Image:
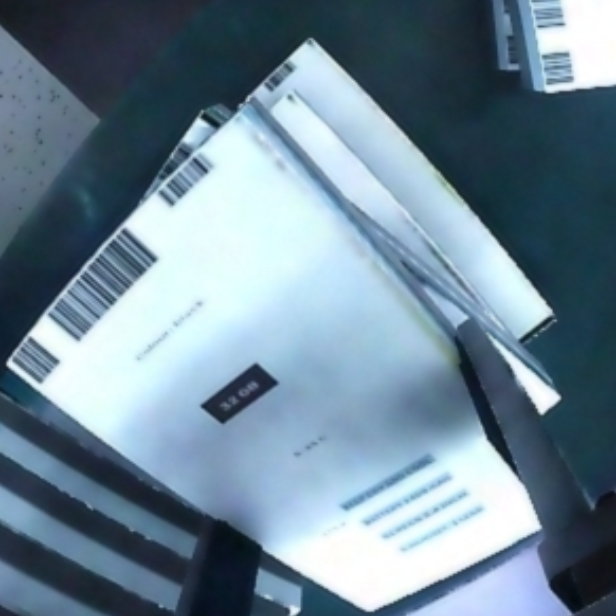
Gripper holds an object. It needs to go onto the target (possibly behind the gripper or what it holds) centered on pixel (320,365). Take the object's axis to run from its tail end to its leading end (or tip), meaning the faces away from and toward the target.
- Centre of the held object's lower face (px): [322, 396]
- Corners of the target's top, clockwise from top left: [202, 107], [563, 397], [400, 533], [63, 332]
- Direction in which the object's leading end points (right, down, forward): [-0.06, -0.59, 0.80]
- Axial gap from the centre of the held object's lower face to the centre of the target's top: 18 mm
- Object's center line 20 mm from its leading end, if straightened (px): [322, 437]

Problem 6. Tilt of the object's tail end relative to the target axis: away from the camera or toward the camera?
Away

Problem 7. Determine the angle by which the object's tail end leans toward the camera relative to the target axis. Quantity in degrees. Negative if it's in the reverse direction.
-4

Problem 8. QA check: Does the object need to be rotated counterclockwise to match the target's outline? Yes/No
Yes

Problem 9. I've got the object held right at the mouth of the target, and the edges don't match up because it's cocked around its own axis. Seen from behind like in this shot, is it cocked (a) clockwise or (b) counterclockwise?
a

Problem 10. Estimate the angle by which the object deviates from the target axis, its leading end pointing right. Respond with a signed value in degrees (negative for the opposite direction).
-1

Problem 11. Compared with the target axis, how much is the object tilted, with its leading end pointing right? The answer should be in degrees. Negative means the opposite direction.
-1
